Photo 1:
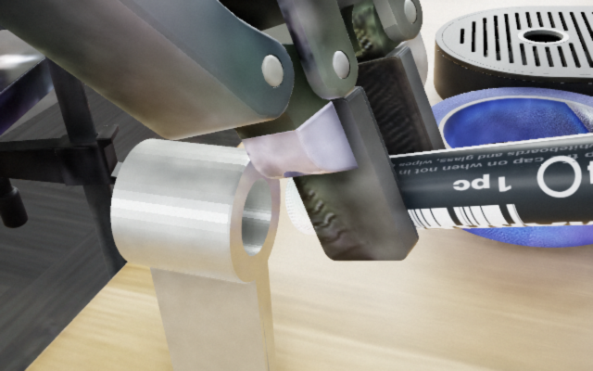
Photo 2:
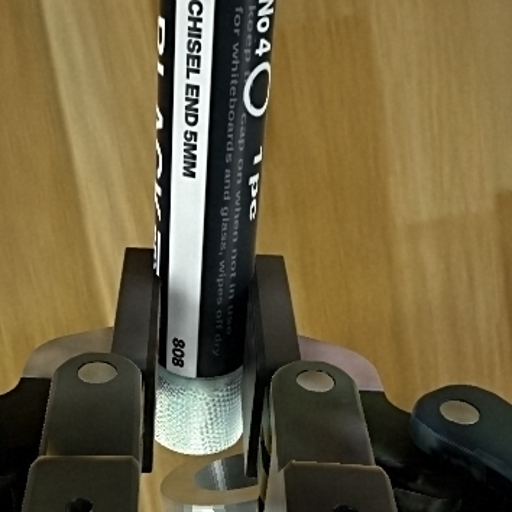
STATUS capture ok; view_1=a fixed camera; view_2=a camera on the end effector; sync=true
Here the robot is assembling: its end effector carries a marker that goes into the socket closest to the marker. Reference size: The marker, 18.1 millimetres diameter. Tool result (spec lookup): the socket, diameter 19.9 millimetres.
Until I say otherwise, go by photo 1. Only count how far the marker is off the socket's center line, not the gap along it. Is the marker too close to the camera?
No.
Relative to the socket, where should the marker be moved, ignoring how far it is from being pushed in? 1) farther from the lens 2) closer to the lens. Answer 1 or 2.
2
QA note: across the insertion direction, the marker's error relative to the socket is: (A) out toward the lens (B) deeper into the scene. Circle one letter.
B
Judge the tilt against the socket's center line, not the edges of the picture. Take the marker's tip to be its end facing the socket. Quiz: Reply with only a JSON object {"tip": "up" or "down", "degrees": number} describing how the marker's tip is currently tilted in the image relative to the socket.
{"tip": "down", "degrees": 8}
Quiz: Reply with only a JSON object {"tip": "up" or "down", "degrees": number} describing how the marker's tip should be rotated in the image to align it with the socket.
{"tip": "up", "degrees": 8}
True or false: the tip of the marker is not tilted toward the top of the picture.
True
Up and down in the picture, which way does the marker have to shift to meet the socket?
Down
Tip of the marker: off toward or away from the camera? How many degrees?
Away, 24°
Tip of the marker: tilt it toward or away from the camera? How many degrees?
Toward, 24°
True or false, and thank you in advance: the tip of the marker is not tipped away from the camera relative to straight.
False
